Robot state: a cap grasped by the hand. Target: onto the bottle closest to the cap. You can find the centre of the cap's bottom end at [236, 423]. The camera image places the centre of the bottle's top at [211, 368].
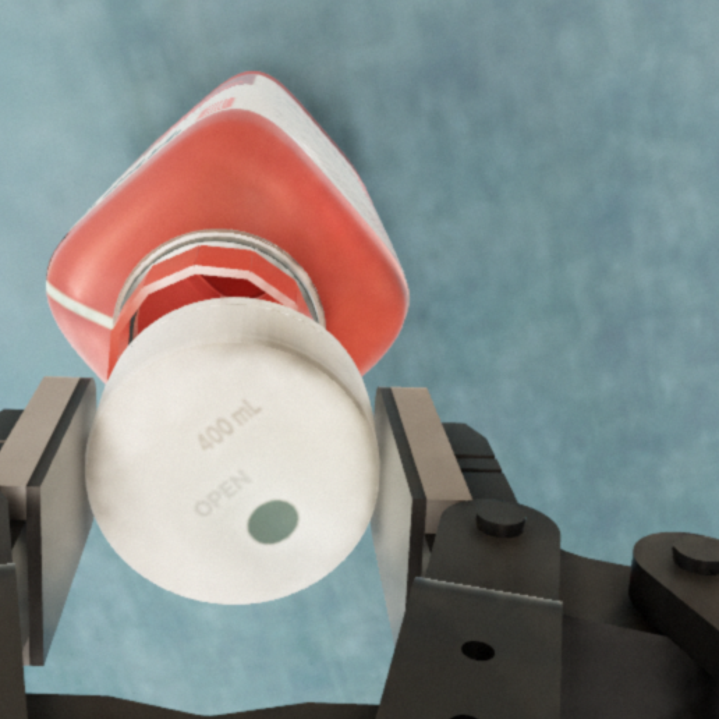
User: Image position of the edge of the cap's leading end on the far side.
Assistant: [218, 540]
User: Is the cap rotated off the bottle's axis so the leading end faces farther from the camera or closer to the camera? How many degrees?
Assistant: 3° closer
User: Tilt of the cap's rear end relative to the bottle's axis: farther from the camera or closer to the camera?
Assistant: Farther
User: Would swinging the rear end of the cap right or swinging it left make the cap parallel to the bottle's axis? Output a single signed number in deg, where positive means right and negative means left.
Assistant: -1
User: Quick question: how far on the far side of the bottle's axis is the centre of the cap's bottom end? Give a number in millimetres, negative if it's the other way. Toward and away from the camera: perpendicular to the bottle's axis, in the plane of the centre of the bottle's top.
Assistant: 2.8
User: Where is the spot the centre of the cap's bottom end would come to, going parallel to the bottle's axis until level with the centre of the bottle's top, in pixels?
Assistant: [239, 388]
